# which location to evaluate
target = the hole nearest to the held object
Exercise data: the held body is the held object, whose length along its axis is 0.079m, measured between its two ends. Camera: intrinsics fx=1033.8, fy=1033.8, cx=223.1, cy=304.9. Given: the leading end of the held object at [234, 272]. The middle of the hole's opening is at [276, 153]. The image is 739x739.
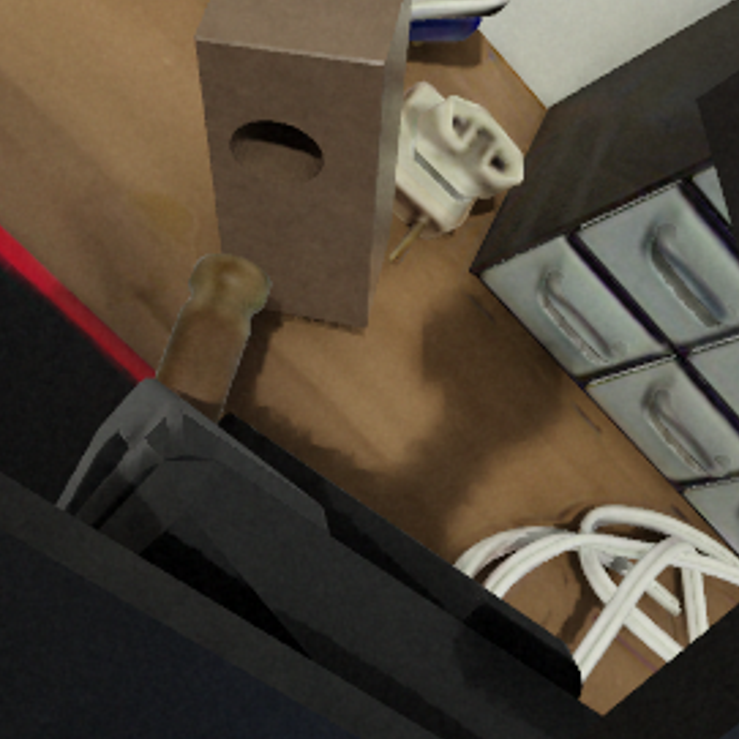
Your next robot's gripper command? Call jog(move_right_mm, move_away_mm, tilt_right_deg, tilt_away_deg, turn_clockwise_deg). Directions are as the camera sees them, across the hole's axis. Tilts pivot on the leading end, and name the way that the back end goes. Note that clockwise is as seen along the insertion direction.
jog(0.2, 2.6, 0, 1, 0)

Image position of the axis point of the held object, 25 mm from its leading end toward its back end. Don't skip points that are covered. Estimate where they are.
[197, 381]

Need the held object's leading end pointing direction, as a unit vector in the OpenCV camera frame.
[0.27, -0.80, 0.54]

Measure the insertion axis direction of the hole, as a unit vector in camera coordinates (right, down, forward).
[0.27, -0.80, 0.53]

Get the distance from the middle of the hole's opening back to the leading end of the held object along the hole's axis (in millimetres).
34.0 mm

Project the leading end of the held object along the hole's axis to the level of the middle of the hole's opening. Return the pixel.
[278, 145]

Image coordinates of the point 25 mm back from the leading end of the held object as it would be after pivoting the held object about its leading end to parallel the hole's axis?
[196, 381]
